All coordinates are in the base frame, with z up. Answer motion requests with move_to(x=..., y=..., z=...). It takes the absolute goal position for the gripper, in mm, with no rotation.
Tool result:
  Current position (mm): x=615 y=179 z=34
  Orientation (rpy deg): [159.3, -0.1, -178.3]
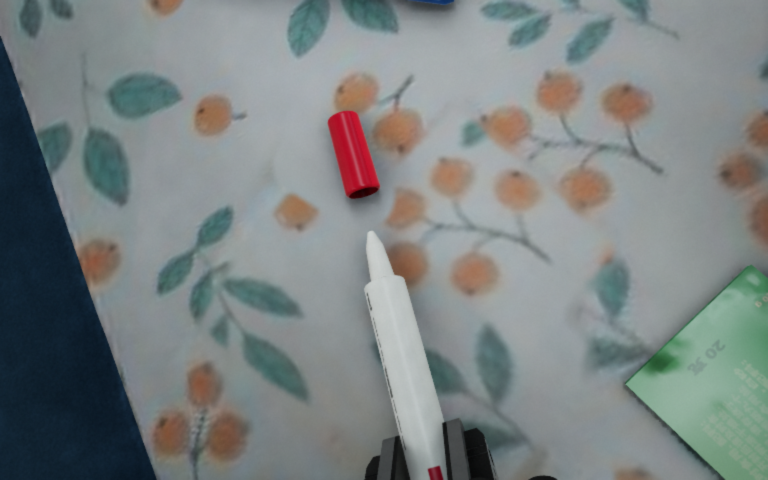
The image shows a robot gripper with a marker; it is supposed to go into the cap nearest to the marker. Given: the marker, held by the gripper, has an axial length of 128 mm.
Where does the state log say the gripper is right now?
x=615 y=179 z=34
